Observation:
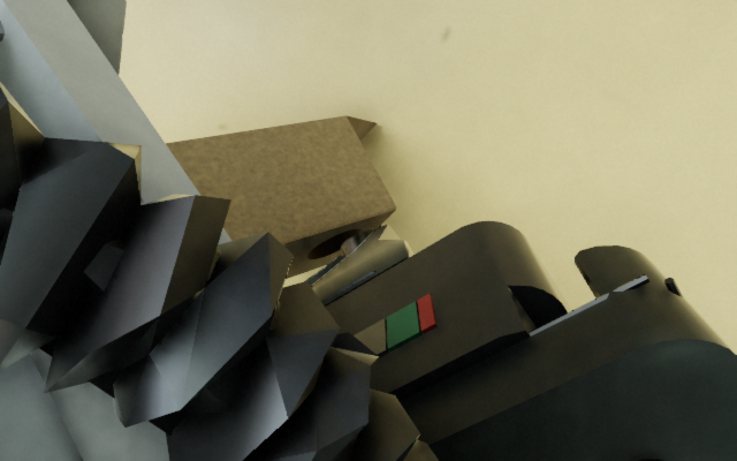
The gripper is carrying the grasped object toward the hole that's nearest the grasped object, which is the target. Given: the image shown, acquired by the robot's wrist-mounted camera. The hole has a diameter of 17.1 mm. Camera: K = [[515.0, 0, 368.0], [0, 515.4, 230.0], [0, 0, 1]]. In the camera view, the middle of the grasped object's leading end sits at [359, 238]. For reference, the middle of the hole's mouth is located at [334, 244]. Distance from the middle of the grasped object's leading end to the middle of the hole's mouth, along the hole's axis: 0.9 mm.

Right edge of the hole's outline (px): [361, 230]
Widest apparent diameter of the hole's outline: 61 px
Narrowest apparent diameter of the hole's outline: 15 px
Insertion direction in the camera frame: [-0.45, -0.86, 0.24]
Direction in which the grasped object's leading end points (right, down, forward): [-0.44, -0.85, 0.27]
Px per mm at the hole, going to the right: 3.5
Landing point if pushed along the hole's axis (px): [357, 235]
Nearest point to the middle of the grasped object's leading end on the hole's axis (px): [336, 247]
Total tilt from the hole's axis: 2°
